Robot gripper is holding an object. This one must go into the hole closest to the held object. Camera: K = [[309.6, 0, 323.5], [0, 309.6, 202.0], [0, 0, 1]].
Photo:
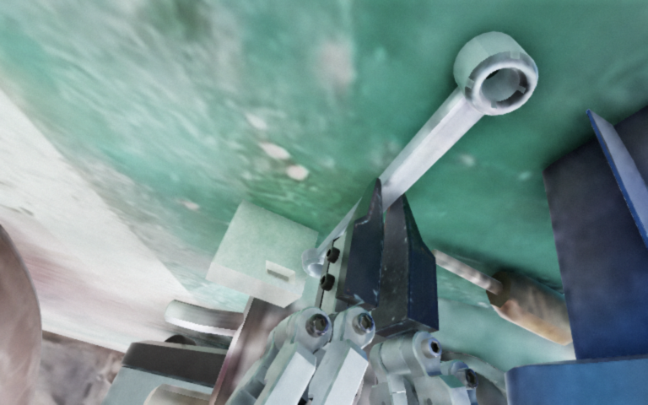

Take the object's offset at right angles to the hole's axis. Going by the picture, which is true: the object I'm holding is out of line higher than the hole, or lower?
lower
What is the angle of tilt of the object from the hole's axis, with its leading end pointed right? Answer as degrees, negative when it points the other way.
-4
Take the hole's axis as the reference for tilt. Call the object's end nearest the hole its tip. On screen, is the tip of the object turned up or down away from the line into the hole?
down
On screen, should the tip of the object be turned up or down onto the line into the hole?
up
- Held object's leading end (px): (311, 271)
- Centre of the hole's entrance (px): (280, 272)
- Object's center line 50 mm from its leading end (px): (357, 224)
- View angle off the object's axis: 38°
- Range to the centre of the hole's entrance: 19.3 cm
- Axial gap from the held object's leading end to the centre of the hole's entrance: 13.5 mm
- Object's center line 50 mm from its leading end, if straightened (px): (352, 239)
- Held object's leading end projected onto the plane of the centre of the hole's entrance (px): (303, 278)
